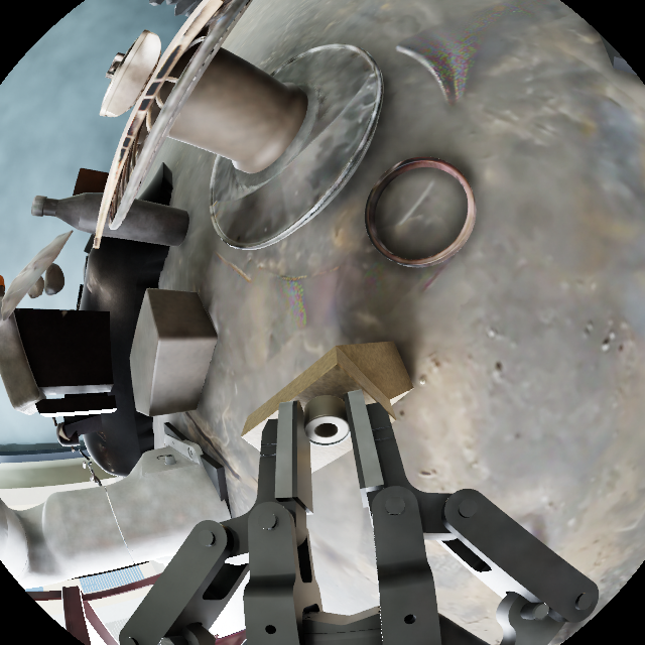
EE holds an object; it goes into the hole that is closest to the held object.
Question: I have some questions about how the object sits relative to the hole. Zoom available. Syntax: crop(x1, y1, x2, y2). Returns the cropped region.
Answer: crop(270, 340, 420, 490)
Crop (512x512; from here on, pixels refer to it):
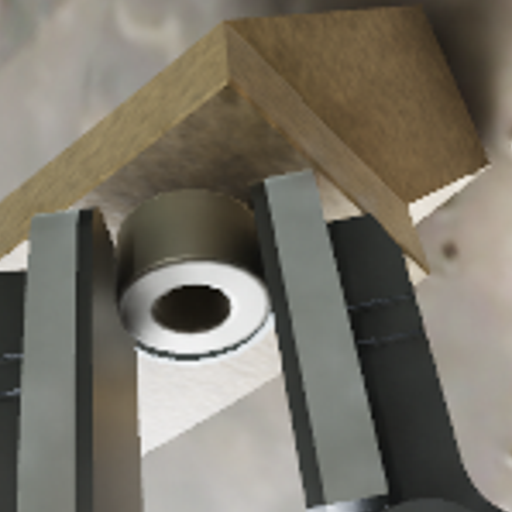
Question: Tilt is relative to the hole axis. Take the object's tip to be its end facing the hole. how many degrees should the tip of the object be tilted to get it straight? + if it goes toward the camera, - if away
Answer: -10°
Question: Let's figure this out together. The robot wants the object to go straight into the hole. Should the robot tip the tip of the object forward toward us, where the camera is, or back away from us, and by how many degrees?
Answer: Back away from us, 10 degrees.
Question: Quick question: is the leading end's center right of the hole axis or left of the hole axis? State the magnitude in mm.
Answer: right, 0.2 mm
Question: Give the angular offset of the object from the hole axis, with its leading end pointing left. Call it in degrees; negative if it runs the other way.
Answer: 3
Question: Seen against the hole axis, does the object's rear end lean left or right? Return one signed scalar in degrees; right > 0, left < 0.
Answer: 3
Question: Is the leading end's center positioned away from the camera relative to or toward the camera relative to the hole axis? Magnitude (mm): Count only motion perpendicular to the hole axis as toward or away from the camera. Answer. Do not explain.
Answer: toward, 12.0 mm
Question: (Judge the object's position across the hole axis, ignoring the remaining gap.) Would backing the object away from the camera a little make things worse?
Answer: No
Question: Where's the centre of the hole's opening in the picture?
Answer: (187,300)
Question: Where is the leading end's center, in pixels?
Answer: (188,238)
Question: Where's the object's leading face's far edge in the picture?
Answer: (188,285)
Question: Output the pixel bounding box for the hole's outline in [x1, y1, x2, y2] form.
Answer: [100, 231, 275, 360]
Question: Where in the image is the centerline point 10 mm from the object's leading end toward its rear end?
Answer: (193,305)
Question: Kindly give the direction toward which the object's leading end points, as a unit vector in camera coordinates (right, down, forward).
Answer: [-0.05, -0.49, 0.87]
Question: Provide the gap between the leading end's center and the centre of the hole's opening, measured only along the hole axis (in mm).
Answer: 2.9 mm
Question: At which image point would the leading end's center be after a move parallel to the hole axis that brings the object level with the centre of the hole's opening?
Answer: (188,224)
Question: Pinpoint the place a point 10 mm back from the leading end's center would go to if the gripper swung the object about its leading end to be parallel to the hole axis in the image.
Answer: (189,294)
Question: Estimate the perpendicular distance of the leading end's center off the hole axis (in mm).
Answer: 12.0 mm
